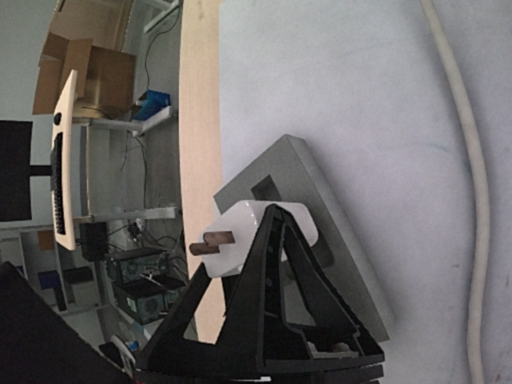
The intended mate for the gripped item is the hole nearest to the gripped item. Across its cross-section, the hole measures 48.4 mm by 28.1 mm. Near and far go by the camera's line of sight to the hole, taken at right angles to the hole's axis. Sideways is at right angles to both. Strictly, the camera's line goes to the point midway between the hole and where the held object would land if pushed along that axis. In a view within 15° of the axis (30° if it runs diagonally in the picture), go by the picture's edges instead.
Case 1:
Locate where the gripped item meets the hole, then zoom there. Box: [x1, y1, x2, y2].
[170, 90, 400, 320]
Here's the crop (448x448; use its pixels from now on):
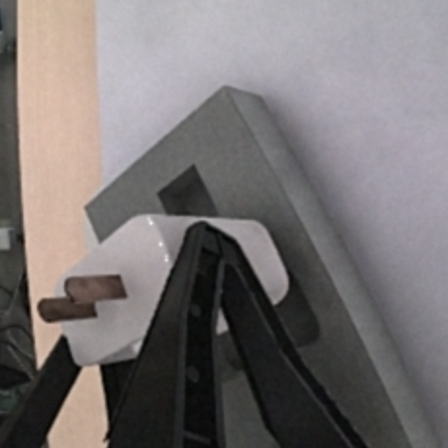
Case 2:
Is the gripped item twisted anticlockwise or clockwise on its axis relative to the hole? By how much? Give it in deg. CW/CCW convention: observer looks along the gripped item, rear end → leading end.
1° anticlockwise
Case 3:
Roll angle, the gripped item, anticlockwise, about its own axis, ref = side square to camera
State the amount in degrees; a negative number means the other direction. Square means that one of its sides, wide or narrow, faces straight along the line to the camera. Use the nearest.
+20
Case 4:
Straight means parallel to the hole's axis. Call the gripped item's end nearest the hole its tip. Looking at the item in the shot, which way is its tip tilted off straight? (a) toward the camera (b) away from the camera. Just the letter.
a
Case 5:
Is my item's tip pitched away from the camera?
No.
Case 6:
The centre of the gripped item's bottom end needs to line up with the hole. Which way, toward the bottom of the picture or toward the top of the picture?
Down
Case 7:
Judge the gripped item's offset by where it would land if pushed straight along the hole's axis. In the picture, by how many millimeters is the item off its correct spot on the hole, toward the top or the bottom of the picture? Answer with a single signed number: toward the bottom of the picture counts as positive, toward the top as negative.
-16.2 mm
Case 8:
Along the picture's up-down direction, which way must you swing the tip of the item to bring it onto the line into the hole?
Upward
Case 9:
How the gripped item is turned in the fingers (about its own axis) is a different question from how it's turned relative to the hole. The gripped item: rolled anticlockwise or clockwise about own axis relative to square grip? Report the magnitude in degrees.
0°
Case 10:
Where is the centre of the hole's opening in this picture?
[248, 329]
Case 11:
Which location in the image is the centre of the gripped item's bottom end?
[224, 285]
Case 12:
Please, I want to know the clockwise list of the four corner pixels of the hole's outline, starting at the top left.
[181, 318], [286, 259], [327, 339], [214, 388]
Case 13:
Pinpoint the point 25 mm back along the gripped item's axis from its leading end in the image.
[171, 291]
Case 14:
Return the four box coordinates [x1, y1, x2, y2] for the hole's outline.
[181, 259, 327, 388]
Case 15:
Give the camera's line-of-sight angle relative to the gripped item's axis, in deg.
37
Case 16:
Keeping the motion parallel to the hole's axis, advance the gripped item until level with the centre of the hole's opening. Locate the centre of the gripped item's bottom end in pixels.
[234, 282]
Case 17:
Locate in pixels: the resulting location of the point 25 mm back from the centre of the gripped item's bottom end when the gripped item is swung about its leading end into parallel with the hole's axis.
[177, 300]
